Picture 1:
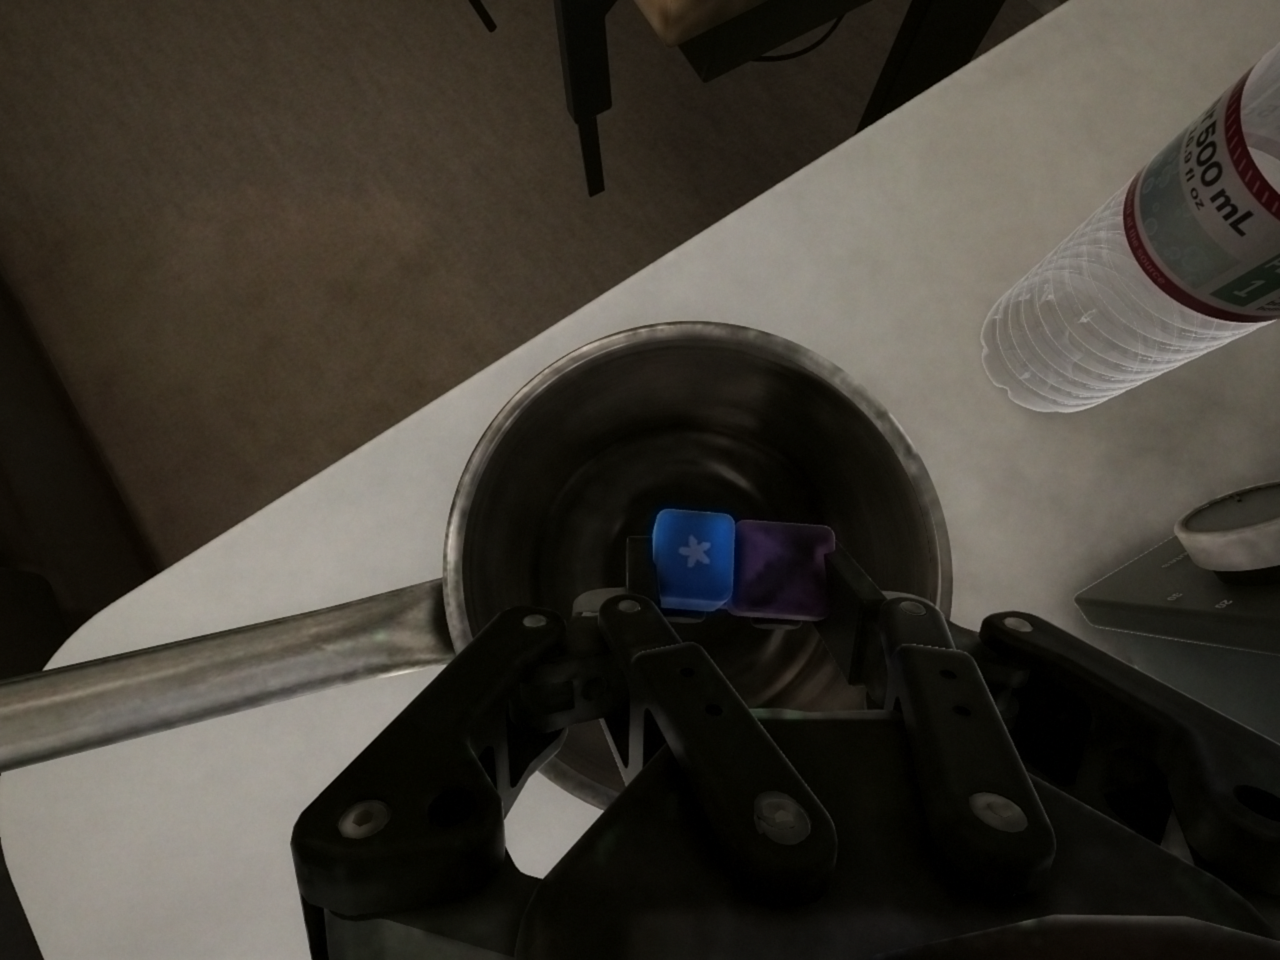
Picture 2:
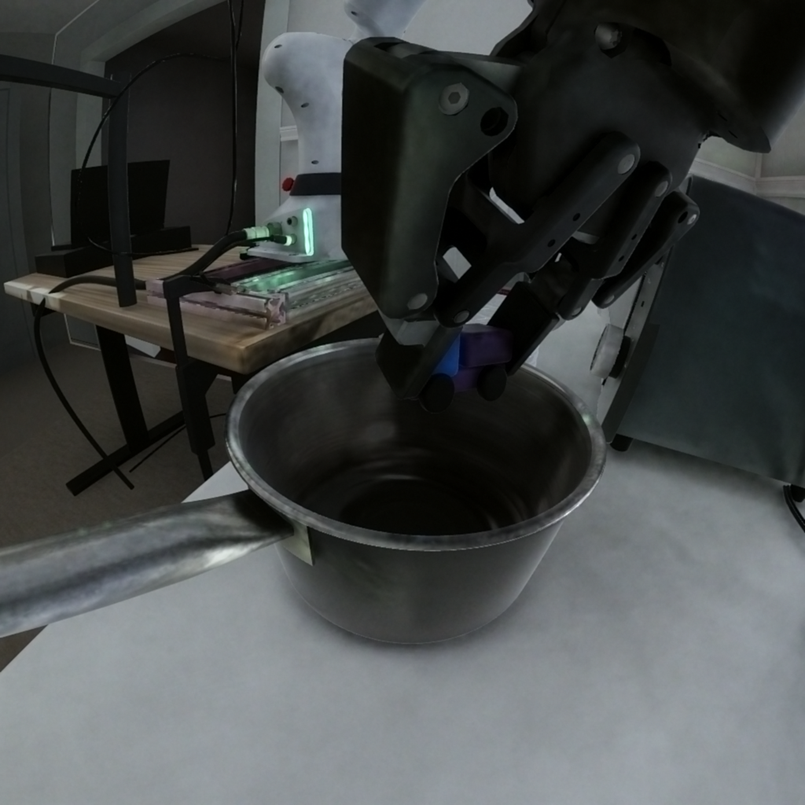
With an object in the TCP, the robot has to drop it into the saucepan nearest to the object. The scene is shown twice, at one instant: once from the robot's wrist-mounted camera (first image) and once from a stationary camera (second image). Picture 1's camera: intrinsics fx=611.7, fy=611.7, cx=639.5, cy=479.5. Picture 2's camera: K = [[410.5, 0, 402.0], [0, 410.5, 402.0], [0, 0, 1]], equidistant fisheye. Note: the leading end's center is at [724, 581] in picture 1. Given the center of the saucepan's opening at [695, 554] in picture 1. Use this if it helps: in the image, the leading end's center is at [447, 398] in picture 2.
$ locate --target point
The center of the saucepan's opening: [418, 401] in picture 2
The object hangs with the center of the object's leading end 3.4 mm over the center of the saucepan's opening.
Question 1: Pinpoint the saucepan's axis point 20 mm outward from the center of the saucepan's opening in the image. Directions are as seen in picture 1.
[700, 548]
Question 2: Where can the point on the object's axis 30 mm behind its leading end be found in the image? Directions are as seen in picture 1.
[745, 558]
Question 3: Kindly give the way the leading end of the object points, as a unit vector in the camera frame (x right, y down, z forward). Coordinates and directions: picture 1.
[-0.05, 0.35, 0.93]
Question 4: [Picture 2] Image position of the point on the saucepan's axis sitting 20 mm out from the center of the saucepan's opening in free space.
[422, 356]
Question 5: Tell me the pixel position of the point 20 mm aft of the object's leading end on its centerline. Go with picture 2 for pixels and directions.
[450, 349]
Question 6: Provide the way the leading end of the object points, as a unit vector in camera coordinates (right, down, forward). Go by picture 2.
[-0.02, 0.94, 0.33]
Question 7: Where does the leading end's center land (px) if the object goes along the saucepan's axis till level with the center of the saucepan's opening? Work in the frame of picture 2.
[447, 405]
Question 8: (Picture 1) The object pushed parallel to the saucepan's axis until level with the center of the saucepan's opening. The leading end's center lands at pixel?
[723, 582]
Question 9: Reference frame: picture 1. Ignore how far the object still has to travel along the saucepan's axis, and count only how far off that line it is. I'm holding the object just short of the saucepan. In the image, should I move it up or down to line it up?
up
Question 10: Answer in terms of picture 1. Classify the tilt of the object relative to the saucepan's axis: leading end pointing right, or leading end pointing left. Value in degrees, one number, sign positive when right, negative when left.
-4
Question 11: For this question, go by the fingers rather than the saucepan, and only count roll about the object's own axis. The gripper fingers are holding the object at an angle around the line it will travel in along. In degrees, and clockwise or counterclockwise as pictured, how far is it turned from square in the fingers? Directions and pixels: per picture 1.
4 degrees, clockwise
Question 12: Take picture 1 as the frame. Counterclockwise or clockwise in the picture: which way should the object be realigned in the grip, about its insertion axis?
counterclockwise
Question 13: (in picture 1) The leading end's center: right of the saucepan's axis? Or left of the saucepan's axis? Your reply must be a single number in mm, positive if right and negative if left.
8.1
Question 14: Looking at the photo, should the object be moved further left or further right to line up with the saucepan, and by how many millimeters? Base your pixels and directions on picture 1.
Further left, 8.1 mm
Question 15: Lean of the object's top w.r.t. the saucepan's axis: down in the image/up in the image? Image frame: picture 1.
up
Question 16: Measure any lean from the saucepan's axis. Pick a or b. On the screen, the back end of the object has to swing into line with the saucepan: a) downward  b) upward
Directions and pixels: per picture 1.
a
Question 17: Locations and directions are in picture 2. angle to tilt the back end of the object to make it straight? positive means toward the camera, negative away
+9°
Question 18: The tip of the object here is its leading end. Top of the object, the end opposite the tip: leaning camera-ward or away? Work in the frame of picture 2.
Away
